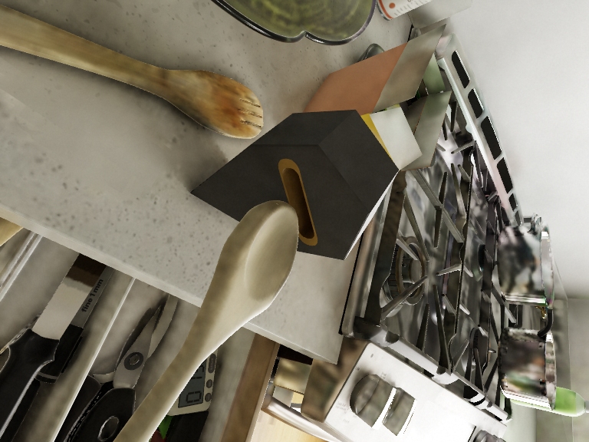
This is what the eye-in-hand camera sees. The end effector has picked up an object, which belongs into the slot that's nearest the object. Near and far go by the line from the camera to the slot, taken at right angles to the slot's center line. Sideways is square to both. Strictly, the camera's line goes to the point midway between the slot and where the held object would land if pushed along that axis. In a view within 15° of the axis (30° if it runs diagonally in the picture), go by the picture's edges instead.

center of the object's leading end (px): [293, 212]
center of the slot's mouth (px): [298, 205]
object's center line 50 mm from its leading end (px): [254, 268]
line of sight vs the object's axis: 49 deg
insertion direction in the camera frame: [0.51, -0.57, 0.64]
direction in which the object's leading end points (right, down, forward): [0.43, -0.64, 0.64]
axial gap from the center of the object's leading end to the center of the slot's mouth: 8 mm
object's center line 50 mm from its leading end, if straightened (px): [246, 262]
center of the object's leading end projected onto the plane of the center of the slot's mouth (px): [299, 205]
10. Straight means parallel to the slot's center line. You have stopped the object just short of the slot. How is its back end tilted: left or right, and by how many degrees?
Right, 6°
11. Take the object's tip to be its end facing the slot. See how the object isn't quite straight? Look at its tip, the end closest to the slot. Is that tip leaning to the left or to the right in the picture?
Left
